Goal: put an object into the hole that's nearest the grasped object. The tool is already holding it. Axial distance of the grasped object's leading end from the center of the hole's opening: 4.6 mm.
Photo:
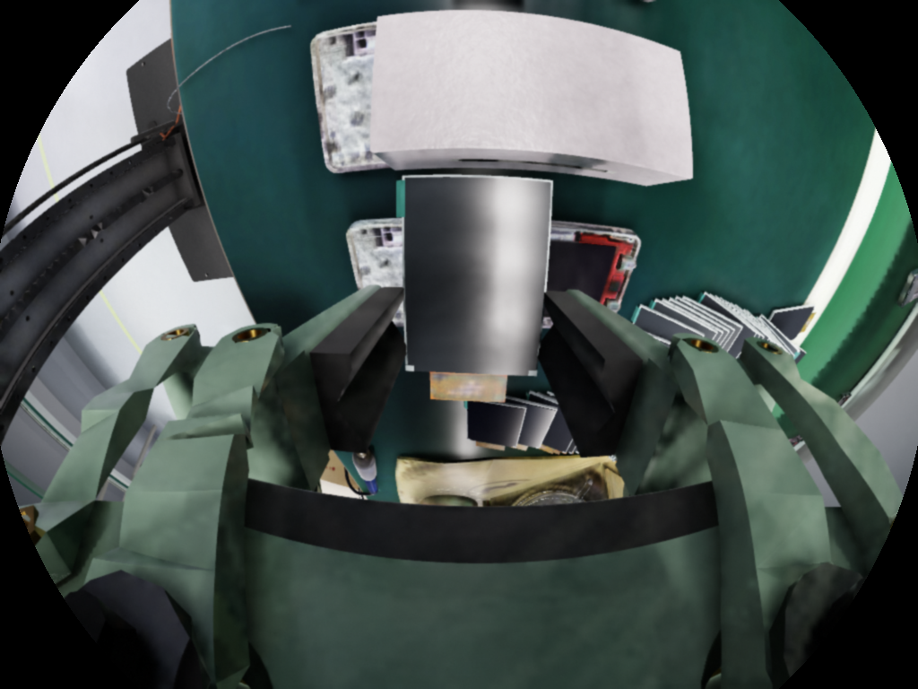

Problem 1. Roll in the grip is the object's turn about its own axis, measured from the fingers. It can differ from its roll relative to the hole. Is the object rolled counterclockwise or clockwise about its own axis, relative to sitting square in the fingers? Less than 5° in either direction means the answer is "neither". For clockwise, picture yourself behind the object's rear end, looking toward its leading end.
neither
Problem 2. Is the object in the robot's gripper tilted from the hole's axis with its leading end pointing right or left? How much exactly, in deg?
Right, 1°
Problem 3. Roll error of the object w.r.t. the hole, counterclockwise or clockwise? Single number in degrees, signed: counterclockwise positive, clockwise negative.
2
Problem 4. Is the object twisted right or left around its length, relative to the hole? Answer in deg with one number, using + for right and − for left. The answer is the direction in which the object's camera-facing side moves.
-2
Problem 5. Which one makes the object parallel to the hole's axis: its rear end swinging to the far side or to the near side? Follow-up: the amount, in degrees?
Near side, 1°
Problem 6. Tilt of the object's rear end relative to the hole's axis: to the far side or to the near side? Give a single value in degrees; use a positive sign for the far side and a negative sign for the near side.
1
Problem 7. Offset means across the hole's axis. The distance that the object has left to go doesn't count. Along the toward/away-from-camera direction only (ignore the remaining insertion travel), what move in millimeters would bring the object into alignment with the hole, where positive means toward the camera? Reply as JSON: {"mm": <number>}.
{"mm": -3.6}
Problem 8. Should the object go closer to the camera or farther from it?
Farther
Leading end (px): (474, 174)
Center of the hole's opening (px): (535, 162)
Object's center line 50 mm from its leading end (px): (471, 341)
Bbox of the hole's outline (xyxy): [457, 158, 607, 171]
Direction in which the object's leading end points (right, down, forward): [0.01, -0.93, -0.36]
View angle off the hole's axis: 78°
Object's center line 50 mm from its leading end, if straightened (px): (473, 342)
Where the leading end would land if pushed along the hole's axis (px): (474, 159)
